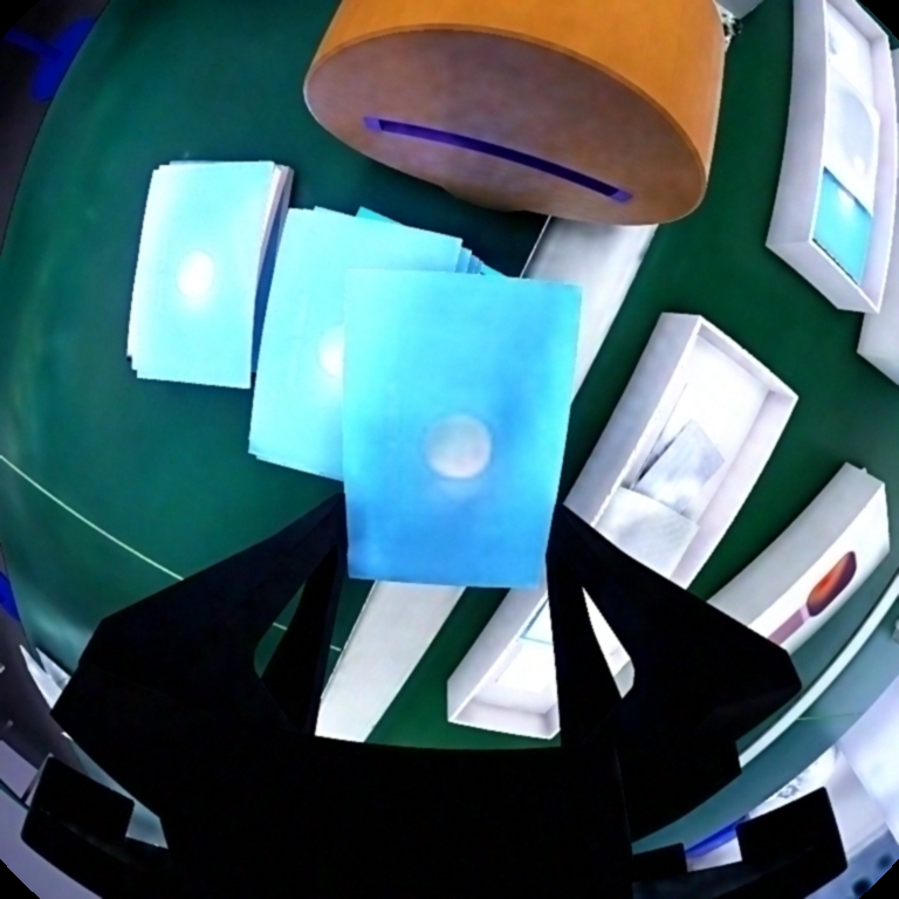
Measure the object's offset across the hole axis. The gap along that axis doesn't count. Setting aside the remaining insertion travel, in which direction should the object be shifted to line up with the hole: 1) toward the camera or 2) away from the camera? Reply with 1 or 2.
2

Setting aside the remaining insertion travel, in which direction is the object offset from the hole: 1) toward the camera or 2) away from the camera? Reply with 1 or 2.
1

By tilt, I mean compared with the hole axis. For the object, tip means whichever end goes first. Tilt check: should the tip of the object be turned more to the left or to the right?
right
